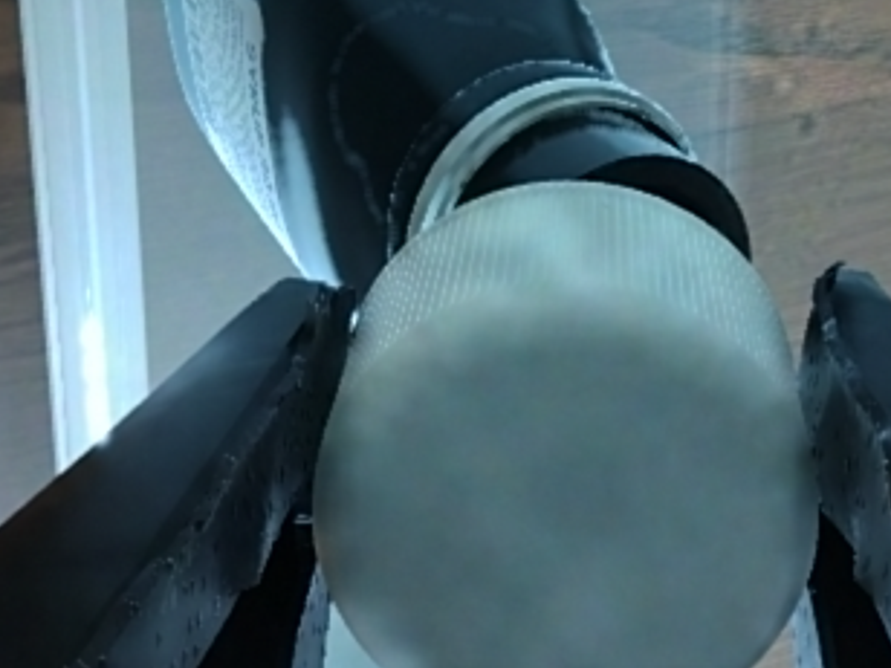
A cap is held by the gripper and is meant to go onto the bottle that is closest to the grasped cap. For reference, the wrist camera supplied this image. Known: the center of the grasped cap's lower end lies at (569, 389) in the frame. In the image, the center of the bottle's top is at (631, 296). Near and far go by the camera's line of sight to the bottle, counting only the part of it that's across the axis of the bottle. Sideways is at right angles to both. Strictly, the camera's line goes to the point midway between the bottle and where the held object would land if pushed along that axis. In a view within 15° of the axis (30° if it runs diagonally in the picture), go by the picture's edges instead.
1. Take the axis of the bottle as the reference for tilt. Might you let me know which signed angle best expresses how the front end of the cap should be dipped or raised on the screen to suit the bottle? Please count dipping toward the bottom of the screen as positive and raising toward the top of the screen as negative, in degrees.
+19°

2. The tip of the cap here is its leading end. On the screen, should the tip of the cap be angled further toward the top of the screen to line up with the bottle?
No

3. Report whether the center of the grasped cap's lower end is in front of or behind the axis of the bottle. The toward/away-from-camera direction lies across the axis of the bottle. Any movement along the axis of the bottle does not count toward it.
in front

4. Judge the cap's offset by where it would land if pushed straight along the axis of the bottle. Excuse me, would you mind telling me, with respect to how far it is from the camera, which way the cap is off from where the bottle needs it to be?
Too near the camera

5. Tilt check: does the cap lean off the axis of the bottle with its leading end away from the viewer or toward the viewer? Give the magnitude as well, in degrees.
20 degrees away

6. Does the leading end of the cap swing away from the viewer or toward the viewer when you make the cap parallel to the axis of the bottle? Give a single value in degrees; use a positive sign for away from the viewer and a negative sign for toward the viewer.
-20

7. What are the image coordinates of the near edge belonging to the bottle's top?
(544, 209)

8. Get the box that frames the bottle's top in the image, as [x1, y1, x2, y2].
[496, 156, 755, 431]

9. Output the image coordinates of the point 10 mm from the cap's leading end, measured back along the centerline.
(567, 475)

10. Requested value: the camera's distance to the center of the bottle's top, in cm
12.0 cm

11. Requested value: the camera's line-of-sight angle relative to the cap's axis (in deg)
29

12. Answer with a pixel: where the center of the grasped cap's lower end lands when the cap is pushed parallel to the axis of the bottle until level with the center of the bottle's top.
(465, 278)
